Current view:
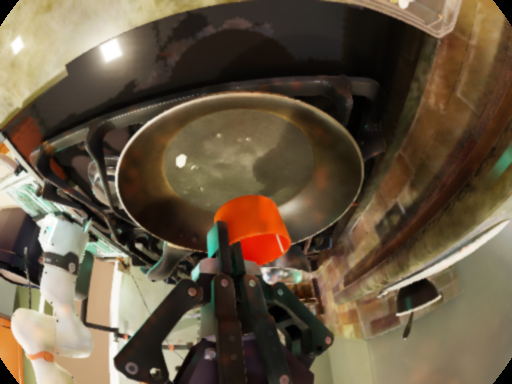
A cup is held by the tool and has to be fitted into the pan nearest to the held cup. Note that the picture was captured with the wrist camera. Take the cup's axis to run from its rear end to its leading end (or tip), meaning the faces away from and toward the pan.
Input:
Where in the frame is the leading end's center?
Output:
[245, 214]
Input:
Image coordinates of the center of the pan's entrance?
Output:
[240, 210]
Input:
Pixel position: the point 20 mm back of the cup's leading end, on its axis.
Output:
[250, 235]
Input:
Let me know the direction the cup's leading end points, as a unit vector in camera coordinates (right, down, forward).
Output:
[-0.24, -0.72, 0.65]
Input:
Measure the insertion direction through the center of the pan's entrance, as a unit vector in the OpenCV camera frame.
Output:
[-0.10, -0.80, 0.59]
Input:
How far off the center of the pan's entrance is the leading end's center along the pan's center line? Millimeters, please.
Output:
4.5 mm
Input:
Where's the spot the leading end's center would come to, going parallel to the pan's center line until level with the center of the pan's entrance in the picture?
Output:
[244, 209]
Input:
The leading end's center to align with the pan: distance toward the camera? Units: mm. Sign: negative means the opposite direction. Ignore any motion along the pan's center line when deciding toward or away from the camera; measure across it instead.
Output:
-0.4
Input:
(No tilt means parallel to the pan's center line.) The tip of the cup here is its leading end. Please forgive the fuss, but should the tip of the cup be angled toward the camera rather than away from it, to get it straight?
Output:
Yes
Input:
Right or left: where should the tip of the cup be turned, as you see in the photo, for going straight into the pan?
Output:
right
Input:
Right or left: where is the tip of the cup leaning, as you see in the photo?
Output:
left
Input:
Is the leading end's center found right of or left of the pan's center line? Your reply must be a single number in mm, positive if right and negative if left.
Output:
3.1
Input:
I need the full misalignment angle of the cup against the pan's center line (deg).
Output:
9 degrees
